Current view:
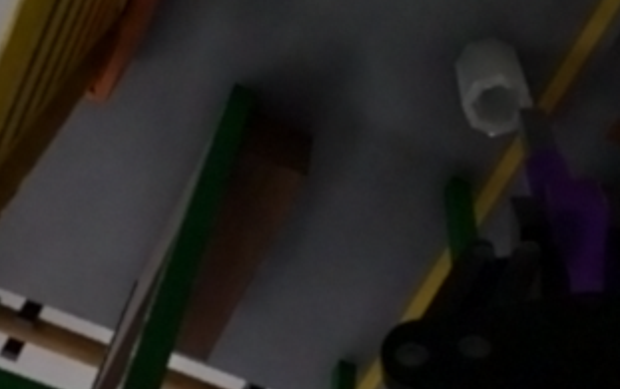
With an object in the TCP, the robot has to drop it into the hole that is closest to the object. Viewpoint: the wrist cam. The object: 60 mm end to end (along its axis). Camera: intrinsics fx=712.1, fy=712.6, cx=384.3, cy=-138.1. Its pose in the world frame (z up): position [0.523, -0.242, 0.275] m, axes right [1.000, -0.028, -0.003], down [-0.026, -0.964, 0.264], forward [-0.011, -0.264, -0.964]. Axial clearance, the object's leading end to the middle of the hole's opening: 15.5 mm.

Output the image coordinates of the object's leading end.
[529, 114]
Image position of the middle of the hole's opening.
[497, 105]
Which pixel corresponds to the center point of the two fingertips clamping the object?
[560, 234]
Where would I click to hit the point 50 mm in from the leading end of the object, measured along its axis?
[568, 241]
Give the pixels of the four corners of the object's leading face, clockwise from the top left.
[518, 105], [540, 104], [540, 124], [518, 124]
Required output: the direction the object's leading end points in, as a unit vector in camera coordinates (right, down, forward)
[0.01, -0.26, 0.96]
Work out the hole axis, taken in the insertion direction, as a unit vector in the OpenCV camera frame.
[0.00, -0.26, 0.96]
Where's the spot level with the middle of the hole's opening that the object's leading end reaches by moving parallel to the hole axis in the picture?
[520, 85]
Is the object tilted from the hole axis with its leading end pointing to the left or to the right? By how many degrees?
right, 0.3°
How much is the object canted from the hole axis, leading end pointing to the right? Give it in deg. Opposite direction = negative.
0.3
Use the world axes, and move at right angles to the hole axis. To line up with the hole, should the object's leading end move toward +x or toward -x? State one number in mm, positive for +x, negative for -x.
-7
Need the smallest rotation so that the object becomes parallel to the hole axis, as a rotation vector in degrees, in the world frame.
[0, 0, 0]
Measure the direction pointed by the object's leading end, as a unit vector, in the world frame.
[0.01, 0.00, -1.00]
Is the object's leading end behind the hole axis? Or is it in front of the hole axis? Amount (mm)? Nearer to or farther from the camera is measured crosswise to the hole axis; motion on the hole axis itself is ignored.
in front, 5 mm
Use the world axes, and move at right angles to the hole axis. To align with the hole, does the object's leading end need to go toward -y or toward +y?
-y
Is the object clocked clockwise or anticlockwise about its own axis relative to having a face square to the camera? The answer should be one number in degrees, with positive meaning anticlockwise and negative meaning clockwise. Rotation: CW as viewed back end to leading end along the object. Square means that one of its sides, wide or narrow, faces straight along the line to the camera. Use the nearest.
-16.5
